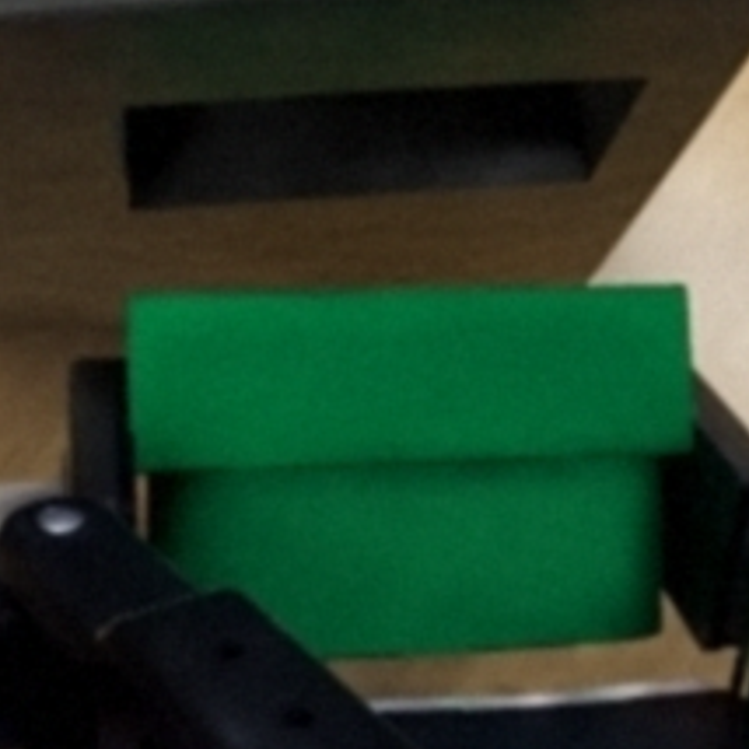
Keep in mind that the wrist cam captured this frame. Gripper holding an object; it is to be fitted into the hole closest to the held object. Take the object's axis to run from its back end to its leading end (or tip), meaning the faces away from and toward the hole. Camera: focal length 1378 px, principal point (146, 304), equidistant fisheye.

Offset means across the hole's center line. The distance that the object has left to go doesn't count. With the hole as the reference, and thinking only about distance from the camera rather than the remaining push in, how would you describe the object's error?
Closer to the camera than the target
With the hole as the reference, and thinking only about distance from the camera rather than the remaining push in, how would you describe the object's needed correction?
Further from the camera
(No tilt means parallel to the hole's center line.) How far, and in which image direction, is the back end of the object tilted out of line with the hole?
4° to the left
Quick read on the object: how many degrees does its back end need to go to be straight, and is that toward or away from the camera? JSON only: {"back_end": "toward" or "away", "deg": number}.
{"back_end": "toward", "deg": 10}
